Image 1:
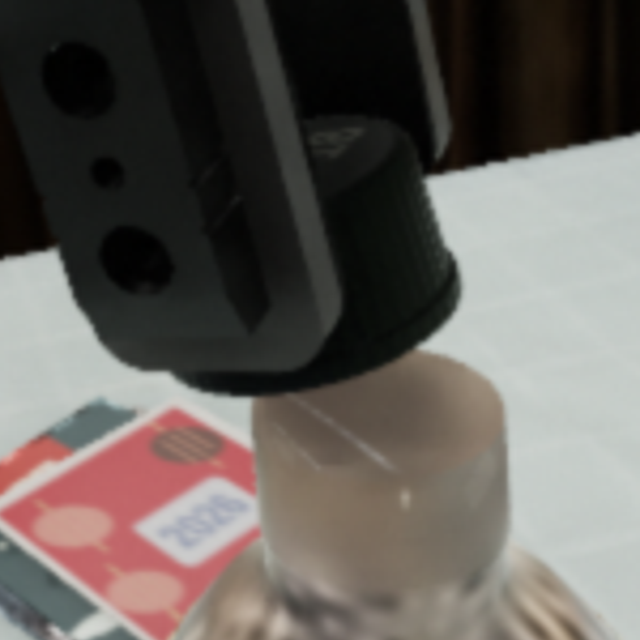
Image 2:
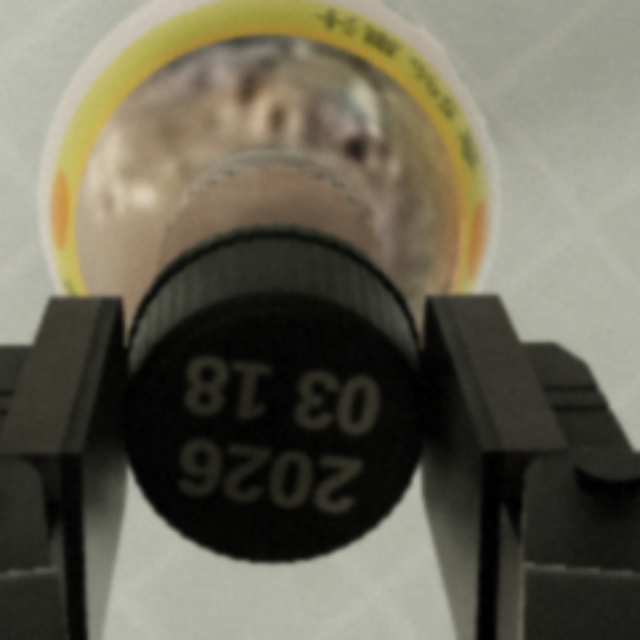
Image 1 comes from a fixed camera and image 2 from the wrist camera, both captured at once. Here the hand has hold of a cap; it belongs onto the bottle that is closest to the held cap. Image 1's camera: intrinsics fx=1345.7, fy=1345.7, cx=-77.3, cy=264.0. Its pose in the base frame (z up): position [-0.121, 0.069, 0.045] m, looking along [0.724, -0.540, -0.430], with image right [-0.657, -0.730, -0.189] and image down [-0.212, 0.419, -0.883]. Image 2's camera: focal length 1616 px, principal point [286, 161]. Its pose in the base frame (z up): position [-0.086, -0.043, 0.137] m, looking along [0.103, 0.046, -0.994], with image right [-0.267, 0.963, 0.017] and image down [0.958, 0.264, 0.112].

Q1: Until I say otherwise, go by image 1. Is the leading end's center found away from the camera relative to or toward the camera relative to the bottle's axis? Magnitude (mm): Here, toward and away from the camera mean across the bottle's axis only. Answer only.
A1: away, 1.8 mm

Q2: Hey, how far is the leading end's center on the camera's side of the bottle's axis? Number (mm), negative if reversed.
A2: -1.8

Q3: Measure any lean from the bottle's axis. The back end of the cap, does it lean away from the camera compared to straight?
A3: Yes

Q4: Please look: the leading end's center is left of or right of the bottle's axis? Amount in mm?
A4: left, 6.0 mm

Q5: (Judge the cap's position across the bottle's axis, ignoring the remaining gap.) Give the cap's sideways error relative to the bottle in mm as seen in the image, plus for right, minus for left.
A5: -6.0 mm

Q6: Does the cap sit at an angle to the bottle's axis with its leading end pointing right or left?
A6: right

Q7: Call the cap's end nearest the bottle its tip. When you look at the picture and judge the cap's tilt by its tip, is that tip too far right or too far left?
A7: The tip is too far right.
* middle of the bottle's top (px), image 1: [374, 408]
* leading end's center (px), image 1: [306, 319]
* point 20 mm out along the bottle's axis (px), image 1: [364, 234]
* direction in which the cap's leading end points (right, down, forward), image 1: [0.36, 0.88, 0.31]
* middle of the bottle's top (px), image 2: [270, 282]
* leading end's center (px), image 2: [273, 360]
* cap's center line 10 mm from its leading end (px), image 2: [274, 404]
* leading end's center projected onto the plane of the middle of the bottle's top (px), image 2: [272, 339]
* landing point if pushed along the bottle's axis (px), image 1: [313, 400]

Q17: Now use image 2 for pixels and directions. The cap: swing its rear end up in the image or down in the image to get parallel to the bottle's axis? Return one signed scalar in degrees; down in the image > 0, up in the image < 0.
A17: -12

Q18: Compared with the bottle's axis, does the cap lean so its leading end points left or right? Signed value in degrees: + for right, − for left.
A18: 0

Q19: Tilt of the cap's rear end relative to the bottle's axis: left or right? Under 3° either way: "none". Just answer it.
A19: none
